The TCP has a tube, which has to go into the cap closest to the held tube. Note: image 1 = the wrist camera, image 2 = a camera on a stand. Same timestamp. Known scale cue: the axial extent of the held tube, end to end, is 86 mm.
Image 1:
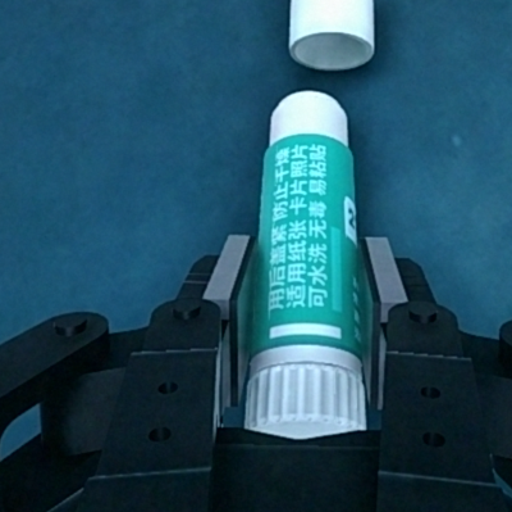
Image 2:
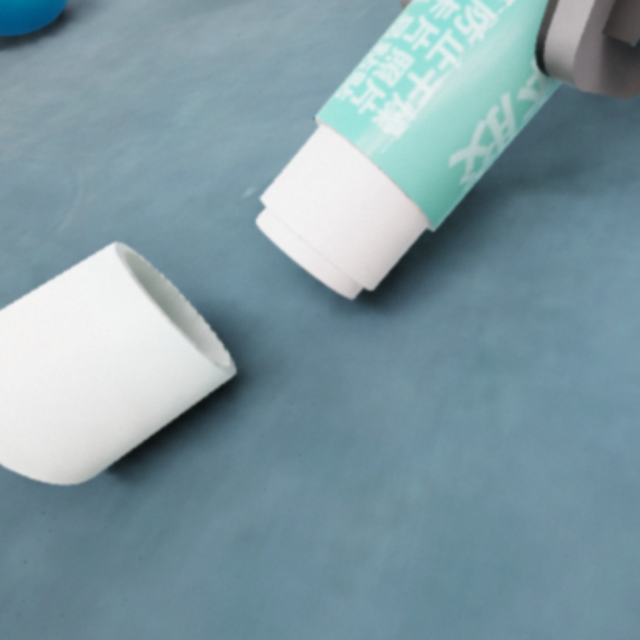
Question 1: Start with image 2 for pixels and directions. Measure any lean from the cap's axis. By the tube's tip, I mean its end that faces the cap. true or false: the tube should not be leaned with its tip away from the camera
true
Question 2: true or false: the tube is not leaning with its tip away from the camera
false
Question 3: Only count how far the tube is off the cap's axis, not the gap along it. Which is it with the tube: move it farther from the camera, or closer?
Move it farther from the camera, 4.6 mm.
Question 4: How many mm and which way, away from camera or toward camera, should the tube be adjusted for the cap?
4.6 mm away from the camera.
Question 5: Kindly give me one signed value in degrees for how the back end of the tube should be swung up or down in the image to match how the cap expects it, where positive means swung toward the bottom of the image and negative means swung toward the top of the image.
+15°
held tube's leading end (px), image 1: (309, 113)
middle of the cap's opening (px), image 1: (331, 52)
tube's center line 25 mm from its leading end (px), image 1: (308, 185)
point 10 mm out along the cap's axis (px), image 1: (331, 83)
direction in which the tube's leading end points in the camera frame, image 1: [0.01, -0.76, 0.65]
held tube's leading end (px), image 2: (306, 261)
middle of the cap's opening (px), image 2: (181, 310)
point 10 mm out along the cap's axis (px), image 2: (238, 273)
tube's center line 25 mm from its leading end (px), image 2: (410, 139)
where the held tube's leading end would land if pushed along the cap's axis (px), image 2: (197, 336)
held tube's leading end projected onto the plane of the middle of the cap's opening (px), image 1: (310, 52)
